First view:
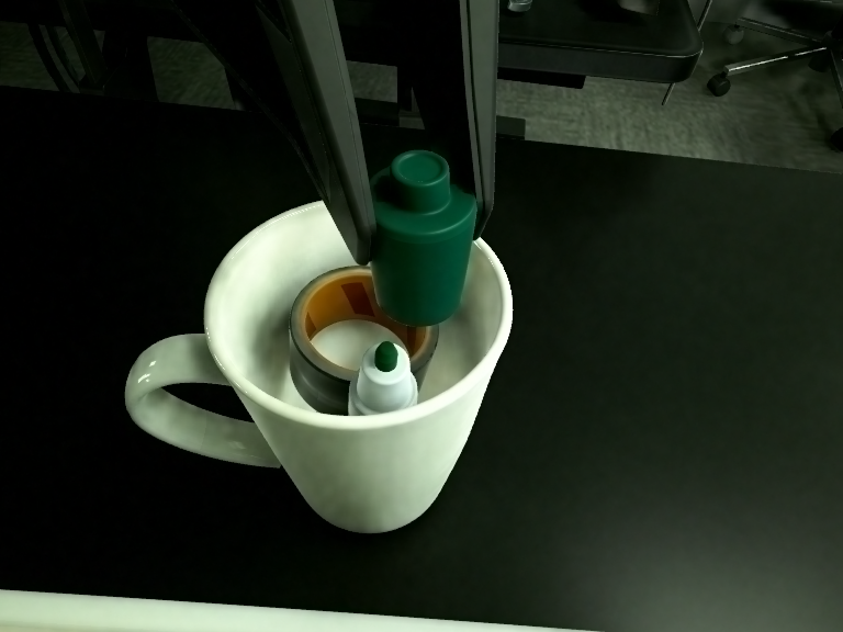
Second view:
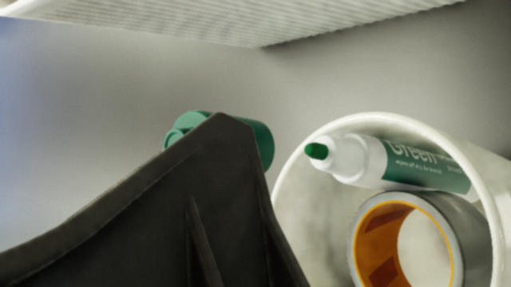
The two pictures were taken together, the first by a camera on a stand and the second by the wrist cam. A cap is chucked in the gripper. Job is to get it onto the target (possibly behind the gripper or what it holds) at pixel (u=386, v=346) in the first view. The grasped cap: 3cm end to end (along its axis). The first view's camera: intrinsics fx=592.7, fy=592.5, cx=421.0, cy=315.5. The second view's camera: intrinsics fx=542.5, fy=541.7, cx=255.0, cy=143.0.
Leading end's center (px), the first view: (418, 294)
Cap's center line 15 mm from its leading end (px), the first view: (420, 237)
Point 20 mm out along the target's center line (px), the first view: (386, 285)
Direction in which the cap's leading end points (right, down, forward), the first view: [-0.03, 0.64, 0.77]
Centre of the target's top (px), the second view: (307, 149)
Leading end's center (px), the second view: (253, 149)
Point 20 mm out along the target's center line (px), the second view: (264, 146)
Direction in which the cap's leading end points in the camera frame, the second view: [0.66, 0.04, 0.75]
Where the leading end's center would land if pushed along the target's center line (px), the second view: (291, 151)
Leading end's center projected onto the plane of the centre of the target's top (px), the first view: (415, 347)

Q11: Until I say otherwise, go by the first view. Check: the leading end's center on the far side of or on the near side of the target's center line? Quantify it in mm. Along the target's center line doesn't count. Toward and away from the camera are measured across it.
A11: 0.0 mm

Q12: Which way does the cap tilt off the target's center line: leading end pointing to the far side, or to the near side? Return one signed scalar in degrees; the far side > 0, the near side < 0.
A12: -1

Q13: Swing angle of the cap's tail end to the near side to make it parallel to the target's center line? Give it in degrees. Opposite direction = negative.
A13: 1
